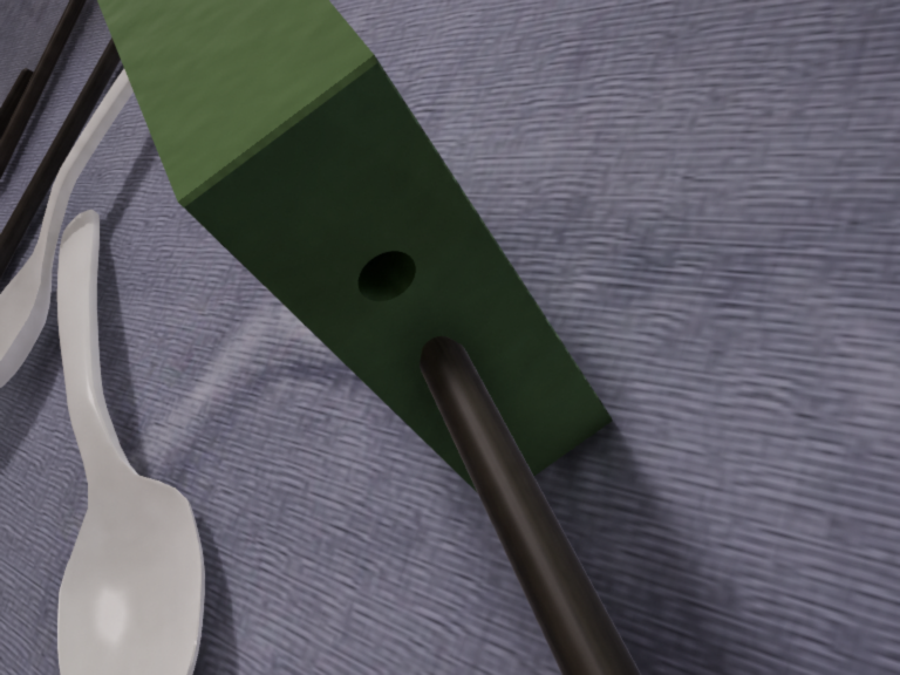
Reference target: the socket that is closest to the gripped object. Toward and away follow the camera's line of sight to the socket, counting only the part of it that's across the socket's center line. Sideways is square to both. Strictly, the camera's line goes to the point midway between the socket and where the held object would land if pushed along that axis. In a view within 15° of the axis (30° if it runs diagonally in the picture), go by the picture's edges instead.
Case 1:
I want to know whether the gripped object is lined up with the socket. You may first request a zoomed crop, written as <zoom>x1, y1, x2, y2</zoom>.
<zoom>240, 180, 650, 590</zoom>
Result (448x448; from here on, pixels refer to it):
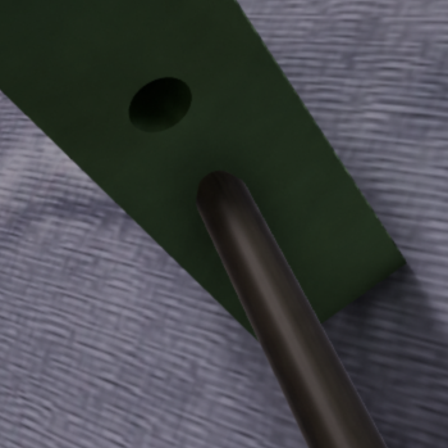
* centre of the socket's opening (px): (160, 105)
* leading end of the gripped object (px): (215, 184)
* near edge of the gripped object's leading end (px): (205, 168)
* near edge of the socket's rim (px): (146, 83)
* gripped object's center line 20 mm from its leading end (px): (307, 369)
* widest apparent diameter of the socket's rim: 68 px
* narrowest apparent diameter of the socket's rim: 50 px
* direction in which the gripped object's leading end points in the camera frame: [-0.34, -0.64, 0.69]
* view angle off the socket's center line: 43.0°
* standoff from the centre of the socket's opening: 9.1 mm
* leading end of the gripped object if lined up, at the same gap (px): (200, 169)
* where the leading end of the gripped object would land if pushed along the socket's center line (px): (175, 120)
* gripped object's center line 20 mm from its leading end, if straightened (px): (327, 363)
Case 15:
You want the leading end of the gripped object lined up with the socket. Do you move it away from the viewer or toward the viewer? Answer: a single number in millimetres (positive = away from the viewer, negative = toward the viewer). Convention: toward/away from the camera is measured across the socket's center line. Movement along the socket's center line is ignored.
-2.6
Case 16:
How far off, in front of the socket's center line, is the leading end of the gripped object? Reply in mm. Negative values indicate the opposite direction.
-2.6
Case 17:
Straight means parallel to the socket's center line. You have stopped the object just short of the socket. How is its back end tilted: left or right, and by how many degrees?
Left, 4.0°
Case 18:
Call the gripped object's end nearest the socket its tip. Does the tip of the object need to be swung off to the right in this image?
No.
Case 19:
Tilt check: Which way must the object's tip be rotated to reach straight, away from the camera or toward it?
The tip must be rotated 1.6° toward the camera.
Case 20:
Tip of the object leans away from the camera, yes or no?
Yes
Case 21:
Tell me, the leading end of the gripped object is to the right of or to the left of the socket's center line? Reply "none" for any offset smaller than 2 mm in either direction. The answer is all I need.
none
